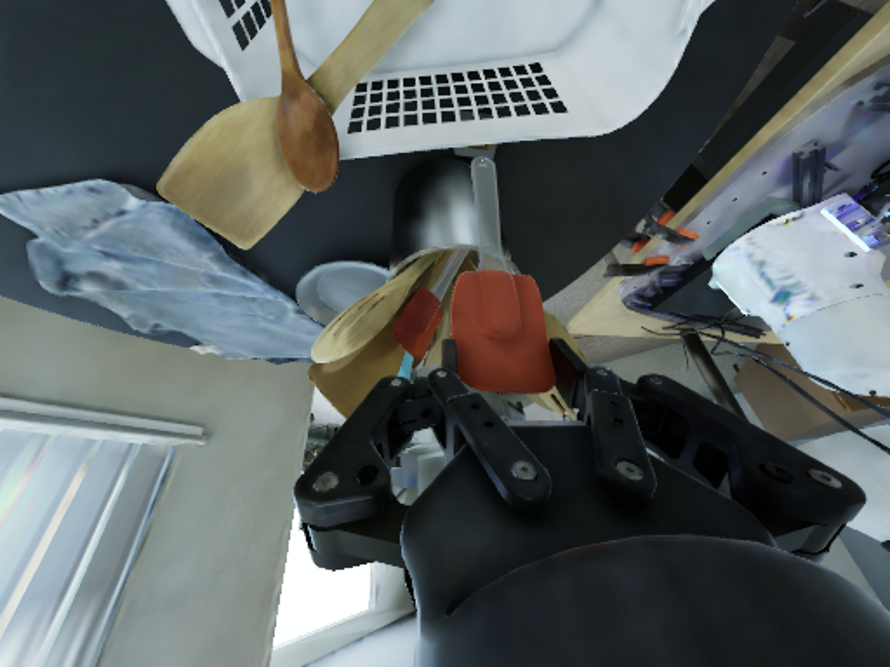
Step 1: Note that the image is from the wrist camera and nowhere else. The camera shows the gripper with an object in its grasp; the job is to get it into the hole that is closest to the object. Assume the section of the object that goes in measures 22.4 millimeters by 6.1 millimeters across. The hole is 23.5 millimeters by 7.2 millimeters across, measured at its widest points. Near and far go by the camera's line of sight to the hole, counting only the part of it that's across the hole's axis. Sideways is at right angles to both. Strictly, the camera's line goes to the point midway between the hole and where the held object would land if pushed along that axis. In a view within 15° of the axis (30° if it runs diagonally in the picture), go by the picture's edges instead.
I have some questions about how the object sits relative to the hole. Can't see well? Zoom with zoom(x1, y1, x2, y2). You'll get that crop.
zoom(410, 70, 590, 250)
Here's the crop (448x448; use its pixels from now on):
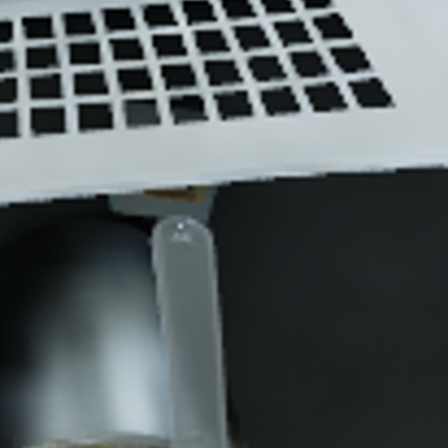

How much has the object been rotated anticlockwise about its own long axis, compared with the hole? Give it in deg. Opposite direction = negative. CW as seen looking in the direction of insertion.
6

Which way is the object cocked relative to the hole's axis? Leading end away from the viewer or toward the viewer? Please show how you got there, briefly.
If it were straight, the object would be seen about 30° from end-on
It's seen about 24° from end-on
Its tail end leans 30 - 24 = 6° toward the viewer, so its leading end points away from the viewer
Answer: Away

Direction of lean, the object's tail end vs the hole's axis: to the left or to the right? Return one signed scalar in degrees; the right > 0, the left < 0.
-4

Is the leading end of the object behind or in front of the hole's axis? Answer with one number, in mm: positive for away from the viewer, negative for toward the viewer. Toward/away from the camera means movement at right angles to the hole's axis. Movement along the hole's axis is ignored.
1.8
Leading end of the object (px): (179, 222)
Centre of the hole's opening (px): (171, 188)
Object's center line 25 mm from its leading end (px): (183, 253)
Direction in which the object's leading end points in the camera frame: [0.02, -0.81, 0.58]
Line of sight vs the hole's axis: 28°
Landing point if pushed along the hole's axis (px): (171, 193)
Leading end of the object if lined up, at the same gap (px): (179, 217)
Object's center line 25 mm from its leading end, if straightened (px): (188, 257)
